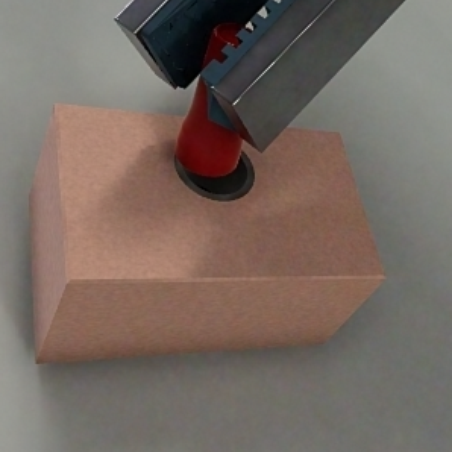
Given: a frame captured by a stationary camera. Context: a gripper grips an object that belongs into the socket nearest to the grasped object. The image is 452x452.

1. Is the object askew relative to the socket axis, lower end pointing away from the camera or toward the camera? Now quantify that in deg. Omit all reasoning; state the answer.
8.0° toward

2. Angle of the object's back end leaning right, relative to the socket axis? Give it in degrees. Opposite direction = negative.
-9.9

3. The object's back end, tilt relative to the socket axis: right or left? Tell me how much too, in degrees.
9.9° left
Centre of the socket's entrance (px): (215,167)
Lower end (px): (206,156)
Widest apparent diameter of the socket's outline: 69 px
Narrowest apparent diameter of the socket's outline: 50 px
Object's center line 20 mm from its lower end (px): (225,85)
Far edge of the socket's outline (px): (226,145)
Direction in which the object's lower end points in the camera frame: [-0.33, 0.74, 0.58]
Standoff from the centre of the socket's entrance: 2.7 mm
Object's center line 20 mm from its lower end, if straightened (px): (236,99)
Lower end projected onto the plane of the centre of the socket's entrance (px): (202,163)
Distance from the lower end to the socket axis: 3.0 mm
